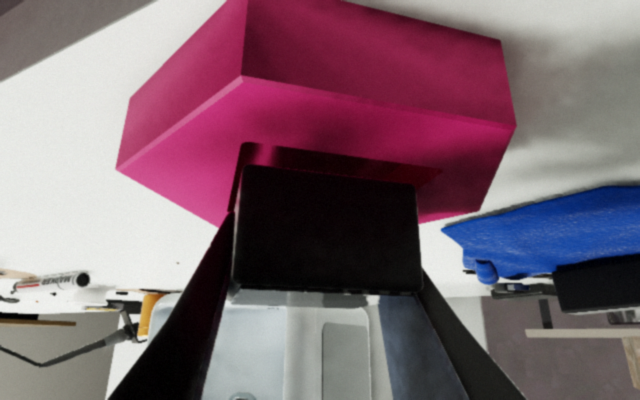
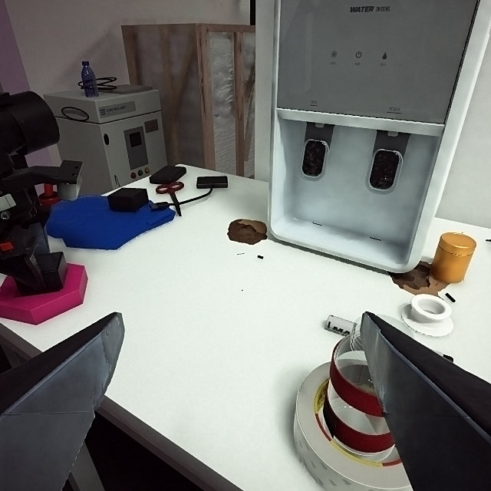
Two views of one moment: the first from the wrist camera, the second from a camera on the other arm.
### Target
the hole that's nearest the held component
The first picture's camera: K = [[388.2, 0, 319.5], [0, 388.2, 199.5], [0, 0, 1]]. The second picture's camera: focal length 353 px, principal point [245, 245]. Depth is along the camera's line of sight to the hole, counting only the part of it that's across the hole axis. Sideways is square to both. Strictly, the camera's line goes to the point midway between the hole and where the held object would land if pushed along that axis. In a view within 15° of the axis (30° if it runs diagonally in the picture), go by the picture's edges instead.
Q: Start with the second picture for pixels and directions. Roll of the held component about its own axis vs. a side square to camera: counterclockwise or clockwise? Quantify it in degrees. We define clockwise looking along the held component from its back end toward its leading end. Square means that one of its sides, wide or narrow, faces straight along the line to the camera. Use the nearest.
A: Clockwise, 19°
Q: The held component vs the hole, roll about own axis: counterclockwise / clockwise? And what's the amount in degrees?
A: Counterclockwise, 1°
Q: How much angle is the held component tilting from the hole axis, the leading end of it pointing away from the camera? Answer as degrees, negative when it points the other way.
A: 0
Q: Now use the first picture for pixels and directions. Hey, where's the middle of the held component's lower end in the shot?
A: [312, 201]
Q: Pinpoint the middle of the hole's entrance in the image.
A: [320, 194]
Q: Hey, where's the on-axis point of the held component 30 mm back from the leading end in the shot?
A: [310, 297]
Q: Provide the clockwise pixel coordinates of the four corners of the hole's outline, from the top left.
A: [241, 140], [446, 169], [365, 225], [226, 212]
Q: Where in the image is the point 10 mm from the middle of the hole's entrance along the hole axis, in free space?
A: [319, 225]
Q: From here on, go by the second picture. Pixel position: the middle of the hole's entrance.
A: [41, 282]
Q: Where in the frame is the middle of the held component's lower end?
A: [45, 281]
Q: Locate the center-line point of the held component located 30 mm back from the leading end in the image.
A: [39, 263]
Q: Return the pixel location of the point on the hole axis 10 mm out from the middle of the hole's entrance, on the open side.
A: [39, 276]
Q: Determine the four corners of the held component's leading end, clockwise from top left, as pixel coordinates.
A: [29, 274], [68, 269], [63, 289], [20, 296]
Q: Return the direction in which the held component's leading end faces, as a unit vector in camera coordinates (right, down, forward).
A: [0.00, 0.86, 0.51]
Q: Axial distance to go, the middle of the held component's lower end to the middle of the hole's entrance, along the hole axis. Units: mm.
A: 0.5 mm
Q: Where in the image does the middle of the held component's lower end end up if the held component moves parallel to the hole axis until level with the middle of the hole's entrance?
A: [46, 282]
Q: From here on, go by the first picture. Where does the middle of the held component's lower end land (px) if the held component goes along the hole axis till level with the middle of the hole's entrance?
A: [312, 200]
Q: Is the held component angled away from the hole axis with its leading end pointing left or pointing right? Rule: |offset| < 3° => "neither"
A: neither
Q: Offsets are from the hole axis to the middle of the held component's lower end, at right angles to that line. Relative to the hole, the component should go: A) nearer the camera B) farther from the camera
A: A
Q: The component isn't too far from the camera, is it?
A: Yes, it is.
